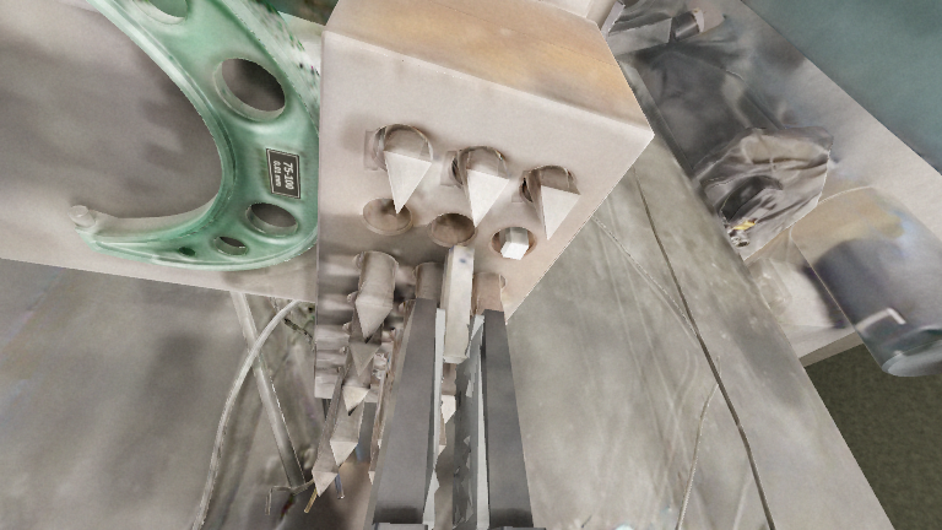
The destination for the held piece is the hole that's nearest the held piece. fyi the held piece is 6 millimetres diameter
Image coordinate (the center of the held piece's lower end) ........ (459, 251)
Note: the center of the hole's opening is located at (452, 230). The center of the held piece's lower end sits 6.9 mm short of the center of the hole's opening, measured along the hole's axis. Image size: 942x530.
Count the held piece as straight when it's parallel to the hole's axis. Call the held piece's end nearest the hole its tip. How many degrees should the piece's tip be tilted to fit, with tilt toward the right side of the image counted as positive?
-4°
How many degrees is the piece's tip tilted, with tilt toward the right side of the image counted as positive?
4°
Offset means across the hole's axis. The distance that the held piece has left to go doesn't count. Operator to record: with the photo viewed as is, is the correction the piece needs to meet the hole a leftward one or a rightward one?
Leftward
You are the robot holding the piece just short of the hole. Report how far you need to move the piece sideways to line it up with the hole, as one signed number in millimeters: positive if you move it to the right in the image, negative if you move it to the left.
-1.8 mm
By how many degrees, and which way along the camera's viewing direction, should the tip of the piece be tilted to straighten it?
10° away from the camera
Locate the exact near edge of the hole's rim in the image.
(452, 214)
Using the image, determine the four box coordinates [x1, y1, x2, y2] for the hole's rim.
[429, 214, 475, 245]
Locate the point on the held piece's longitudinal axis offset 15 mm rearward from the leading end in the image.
(454, 308)
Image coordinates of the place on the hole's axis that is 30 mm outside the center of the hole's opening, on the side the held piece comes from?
(450, 336)
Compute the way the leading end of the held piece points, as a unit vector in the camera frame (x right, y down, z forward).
[0.06, -0.89, 0.46]
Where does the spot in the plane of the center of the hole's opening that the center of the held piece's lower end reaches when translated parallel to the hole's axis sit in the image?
(459, 231)
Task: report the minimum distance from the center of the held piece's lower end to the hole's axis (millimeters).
1.8 mm
